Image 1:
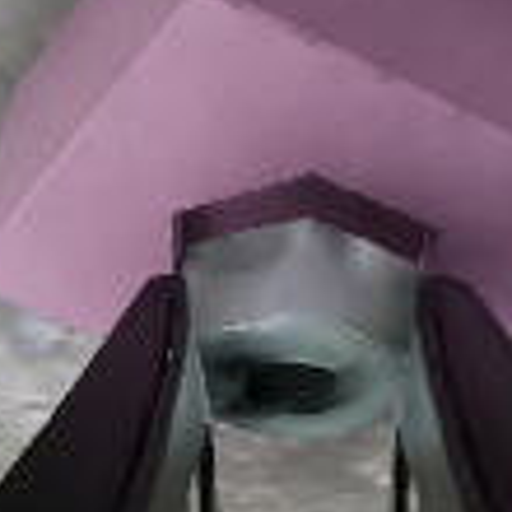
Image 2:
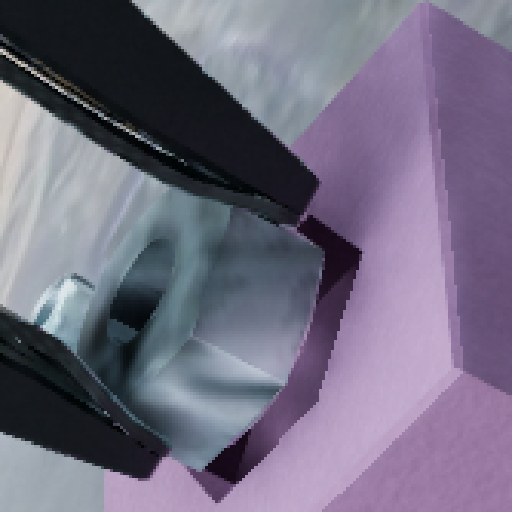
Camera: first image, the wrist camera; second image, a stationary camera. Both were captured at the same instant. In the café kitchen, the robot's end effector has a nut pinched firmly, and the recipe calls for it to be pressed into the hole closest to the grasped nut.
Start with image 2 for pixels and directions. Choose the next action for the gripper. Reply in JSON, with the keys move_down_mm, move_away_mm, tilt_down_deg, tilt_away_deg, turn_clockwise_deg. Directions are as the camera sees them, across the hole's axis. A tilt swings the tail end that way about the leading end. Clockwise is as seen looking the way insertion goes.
{"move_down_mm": 0.0, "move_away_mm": 0.3, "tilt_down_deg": -1, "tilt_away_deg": 2, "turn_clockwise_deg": 0}
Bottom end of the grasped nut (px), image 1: [301, 286]
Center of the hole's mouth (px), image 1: [301, 269]
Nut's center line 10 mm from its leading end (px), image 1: [293, 390]
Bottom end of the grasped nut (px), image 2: [248, 346]
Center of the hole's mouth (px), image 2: [264, 355]
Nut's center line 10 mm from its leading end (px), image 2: [140, 291]
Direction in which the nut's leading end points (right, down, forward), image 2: [0.81, 0.44, 0.38]
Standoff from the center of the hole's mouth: 1.6 mm
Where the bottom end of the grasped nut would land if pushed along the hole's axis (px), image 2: [265, 355]
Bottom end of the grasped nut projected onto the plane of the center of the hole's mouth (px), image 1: [302, 271]

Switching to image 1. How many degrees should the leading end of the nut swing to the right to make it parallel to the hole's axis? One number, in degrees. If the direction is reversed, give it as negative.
-1
